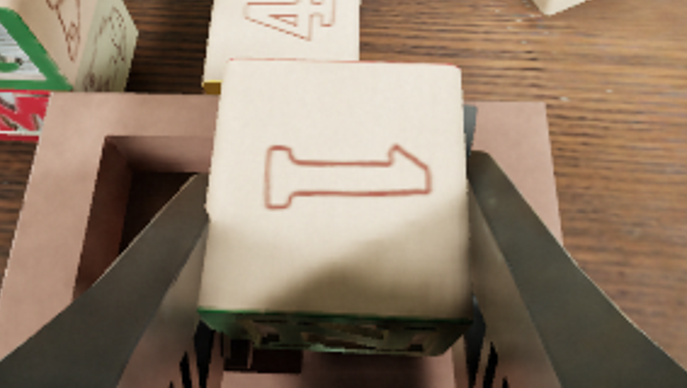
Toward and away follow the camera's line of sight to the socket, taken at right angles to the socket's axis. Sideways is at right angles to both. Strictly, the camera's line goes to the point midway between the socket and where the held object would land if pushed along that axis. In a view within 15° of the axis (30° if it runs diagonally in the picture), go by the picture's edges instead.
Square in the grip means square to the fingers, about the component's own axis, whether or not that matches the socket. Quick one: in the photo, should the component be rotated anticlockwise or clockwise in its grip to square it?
It should be rotated anticlockwise in its grip.
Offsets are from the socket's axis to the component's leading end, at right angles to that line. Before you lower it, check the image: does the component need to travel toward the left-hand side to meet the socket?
Yes
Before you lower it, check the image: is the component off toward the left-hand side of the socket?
No
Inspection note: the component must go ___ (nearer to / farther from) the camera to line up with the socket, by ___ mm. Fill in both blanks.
Farther from, 10.3 mm
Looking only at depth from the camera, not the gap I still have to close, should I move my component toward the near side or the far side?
Toward the far side.
